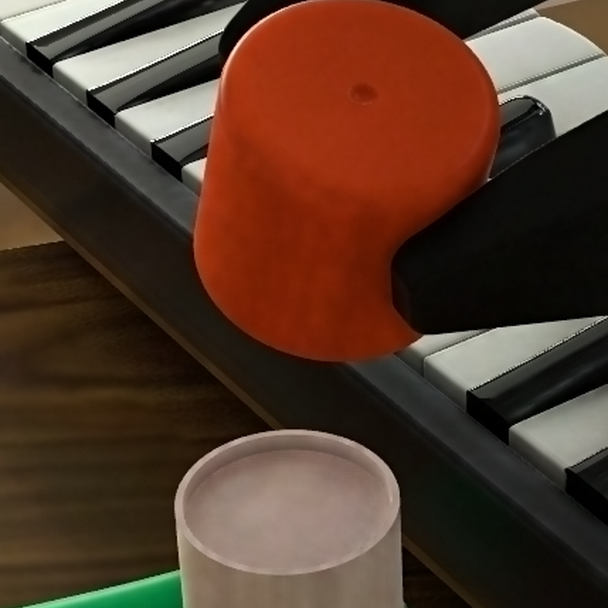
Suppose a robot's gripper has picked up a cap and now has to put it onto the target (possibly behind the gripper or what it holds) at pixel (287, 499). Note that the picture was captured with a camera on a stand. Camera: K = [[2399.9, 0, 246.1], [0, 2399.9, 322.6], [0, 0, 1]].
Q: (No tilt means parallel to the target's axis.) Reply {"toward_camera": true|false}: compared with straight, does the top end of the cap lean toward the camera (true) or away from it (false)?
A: {"toward_camera": true}

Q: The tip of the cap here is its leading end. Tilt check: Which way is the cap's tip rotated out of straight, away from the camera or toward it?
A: The tip is rotated 18.3° away from the camera.

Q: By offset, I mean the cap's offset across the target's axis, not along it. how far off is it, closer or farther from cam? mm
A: farther, 4.5 mm

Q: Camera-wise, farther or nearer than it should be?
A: Farther

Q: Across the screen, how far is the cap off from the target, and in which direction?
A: 5.2 mm to the right

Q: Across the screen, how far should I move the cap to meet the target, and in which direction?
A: 5.2 mm to the left

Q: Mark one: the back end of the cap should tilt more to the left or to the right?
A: left
